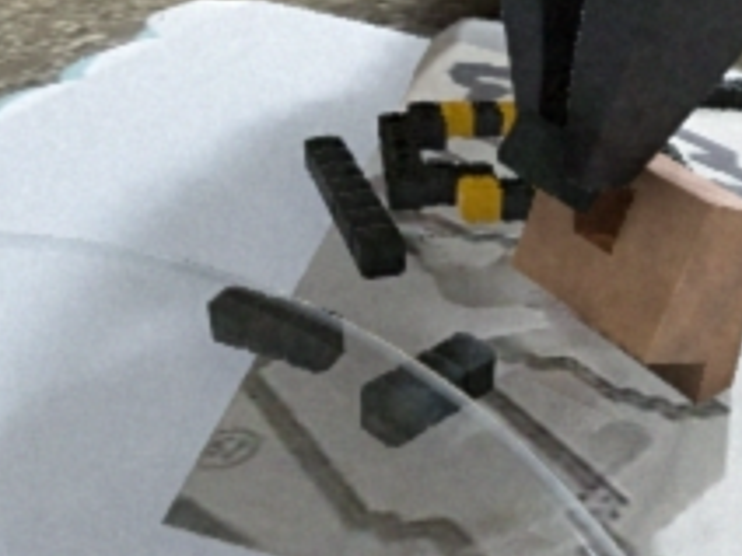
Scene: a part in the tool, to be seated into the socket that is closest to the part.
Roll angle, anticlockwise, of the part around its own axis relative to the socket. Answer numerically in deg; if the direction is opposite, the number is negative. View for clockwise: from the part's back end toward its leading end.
-3
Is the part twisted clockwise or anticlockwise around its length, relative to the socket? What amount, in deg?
clockwise, 3 degrees
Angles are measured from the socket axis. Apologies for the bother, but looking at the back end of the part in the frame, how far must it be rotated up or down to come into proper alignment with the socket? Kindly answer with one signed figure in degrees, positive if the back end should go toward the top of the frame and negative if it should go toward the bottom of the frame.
-15°
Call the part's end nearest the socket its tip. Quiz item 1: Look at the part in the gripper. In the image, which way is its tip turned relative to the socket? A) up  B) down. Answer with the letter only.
B
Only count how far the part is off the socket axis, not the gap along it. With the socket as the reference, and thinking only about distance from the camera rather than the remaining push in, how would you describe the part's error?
Further from the camera than the target
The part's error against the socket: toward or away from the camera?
Away
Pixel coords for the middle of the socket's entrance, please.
(600, 209)
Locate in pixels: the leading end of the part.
(584, 180)
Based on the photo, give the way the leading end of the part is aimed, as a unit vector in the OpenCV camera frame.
[0.82, 0.16, 0.55]
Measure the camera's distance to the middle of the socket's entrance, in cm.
14.8 cm
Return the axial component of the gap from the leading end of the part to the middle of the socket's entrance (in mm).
2.3 mm
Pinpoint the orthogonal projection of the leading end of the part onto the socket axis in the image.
(590, 208)
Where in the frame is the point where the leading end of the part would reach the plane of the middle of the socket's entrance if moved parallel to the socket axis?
(594, 182)
